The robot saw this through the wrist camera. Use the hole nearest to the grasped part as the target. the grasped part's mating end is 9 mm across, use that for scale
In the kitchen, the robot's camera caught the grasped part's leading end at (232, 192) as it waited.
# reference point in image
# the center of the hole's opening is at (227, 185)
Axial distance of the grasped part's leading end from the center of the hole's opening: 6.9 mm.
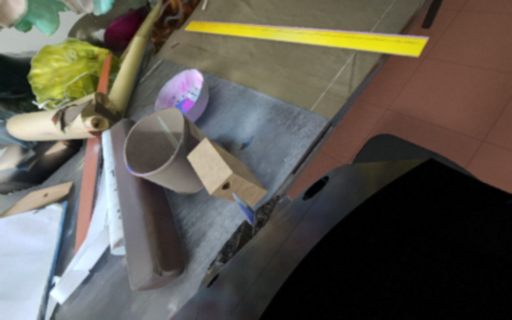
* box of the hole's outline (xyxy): [222, 181, 232, 189]
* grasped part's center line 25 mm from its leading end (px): (249, 213)
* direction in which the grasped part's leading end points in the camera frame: [-0.64, -0.64, 0.42]
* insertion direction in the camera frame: [-0.57, -0.63, 0.53]
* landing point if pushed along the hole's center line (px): (228, 186)
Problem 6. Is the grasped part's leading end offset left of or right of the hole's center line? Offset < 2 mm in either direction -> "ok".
ok
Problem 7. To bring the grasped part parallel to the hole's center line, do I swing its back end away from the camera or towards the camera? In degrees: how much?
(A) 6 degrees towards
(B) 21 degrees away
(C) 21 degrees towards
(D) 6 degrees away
A
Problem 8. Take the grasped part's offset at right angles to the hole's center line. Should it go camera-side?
Yes.
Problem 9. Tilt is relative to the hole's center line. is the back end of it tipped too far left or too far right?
right
